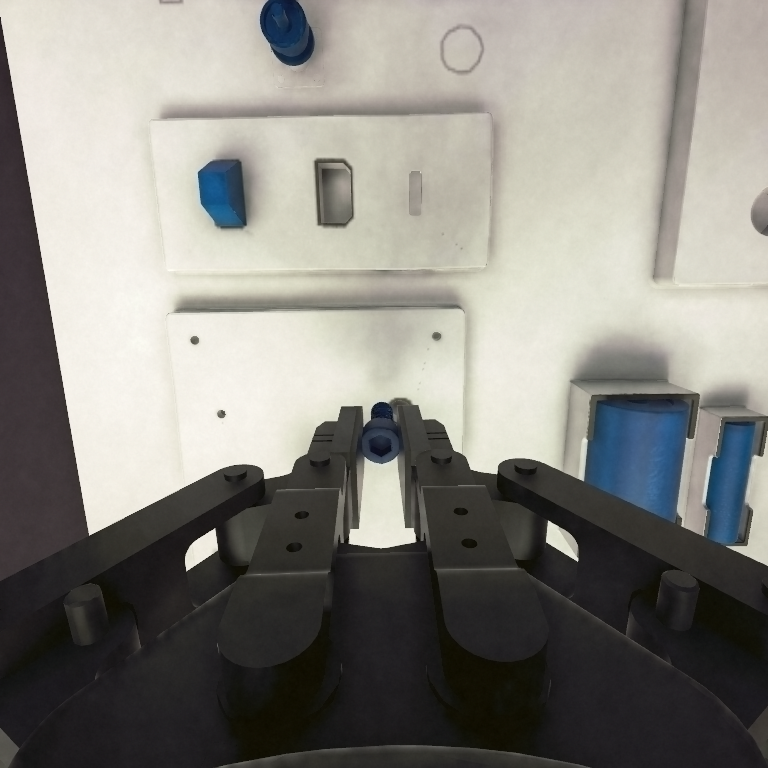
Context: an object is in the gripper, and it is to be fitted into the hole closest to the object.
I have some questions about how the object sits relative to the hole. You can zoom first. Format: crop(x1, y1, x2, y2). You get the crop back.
crop(340, 360, 440, 460)
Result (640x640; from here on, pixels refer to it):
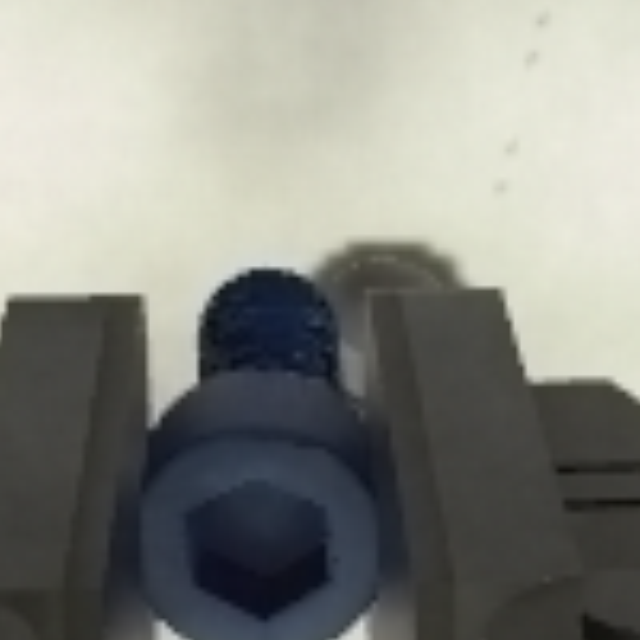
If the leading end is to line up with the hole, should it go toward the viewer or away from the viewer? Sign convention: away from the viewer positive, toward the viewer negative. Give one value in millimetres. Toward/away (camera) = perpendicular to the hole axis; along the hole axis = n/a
+4.0
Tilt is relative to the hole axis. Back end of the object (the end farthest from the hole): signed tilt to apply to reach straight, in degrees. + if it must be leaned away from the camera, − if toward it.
-5°
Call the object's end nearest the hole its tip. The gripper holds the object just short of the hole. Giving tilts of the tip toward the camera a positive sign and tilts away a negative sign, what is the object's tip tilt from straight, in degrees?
+5°
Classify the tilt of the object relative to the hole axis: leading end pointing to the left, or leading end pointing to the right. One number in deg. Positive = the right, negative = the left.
0
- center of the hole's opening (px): (389, 335)
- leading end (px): (268, 329)
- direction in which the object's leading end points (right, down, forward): [0.01, -0.32, 0.95]
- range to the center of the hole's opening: 19.0 cm
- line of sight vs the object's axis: 22°
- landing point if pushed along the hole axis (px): (271, 274)
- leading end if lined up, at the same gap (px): (394, 394)
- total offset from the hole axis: 8.1 mm
